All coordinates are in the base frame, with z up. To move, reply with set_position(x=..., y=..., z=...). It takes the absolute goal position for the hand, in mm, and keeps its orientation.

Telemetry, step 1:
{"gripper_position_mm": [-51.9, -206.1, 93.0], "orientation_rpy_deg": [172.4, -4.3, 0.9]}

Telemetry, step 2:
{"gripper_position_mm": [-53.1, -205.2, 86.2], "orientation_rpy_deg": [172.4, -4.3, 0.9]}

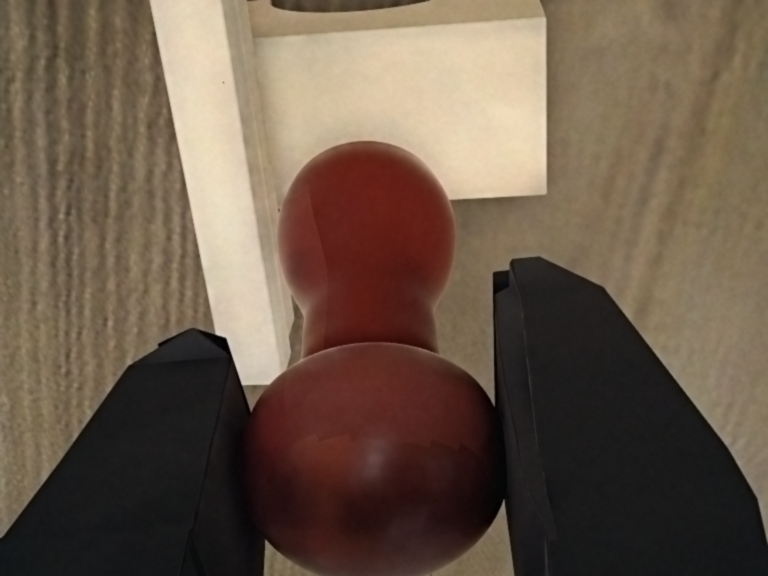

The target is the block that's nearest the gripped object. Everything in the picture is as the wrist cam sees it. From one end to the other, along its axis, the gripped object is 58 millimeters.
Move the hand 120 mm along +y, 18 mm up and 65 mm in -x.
set_position(x=-118.1, y=-85.2, z=104.2)
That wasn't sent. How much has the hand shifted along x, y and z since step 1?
[-1.2, 0.9, -6.8]
